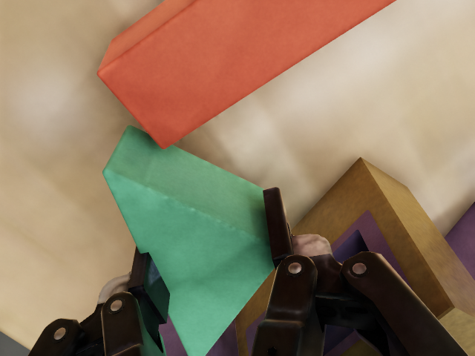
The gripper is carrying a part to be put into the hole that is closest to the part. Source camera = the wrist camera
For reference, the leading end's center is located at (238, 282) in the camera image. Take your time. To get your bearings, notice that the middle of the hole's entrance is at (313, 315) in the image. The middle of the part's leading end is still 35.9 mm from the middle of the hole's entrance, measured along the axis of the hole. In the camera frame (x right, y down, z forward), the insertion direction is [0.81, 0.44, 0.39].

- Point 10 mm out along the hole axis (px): (296, 308)
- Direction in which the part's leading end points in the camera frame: [0.87, 0.43, 0.23]
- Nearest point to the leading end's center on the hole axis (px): (248, 287)
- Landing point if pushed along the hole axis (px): (301, 309)

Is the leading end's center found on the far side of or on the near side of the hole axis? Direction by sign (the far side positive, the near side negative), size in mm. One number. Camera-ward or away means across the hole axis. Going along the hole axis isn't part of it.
9.4

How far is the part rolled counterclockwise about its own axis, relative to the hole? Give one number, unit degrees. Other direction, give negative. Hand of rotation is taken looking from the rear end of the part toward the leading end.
0

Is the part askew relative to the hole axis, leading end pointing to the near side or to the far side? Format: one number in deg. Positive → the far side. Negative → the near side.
-10

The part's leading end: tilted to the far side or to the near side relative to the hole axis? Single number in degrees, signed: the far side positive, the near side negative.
-10
